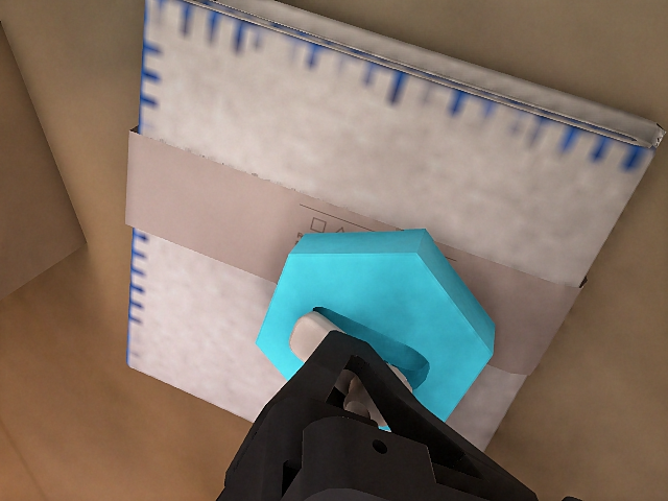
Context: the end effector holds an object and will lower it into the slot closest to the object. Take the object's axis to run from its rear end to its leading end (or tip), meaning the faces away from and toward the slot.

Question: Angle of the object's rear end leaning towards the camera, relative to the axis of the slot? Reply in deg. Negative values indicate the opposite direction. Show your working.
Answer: Leading end at [354, 361]
10 mm back along its center line: [339, 374]
If it were straight, that would be at [347, 380]
The difference has a component of 1.7 px closer to the camera
At about 2.29 px/mm, that's 1.7 / 2.29 = 0.7 mm
Its rear end leans asin(0.7 / 10) = 4° that way, so its leading end points farther from the camera
So: +4
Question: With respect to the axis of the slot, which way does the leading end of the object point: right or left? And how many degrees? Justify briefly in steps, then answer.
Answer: Leading end at [354, 361]
10 mm back along its center line: [339, 374]
If it were straight, that would be at [347, 380]
The difference has a component of 9.8 px left
At about 3.07 px/mm, that's 9.8 / 3.07 = 3.2 mm
Its rear end leans asin(3.2 / 10) = 19° that way, so its leading end points right
So: right, 19°
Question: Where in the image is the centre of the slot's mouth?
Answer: [365, 349]
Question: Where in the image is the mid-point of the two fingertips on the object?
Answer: [336, 359]
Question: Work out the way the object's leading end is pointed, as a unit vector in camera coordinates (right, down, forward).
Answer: [0.54, -0.24, 0.80]
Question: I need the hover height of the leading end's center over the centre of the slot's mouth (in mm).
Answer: 8.6 mm
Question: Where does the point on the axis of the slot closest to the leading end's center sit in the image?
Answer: [359, 364]
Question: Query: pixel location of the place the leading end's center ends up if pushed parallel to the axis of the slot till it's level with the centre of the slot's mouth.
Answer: [361, 347]
